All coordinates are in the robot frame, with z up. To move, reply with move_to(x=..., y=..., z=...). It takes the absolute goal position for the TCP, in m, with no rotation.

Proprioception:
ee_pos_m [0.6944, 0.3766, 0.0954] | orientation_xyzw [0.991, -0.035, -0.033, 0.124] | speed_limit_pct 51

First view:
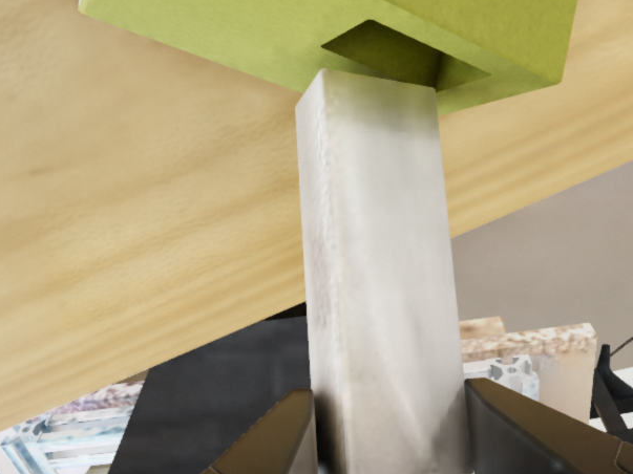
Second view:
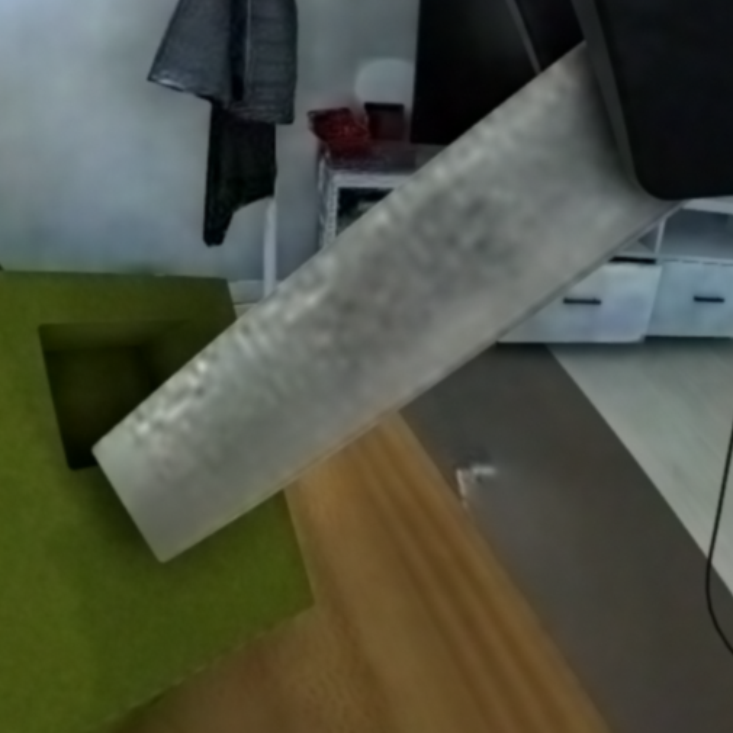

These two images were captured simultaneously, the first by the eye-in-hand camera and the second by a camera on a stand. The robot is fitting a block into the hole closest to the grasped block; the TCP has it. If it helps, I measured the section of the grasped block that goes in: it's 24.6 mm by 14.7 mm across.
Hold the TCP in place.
move_to(x=0.6944, y=0.3766, z=0.0954)
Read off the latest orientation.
[0.991, -0.035, -0.033, 0.124]
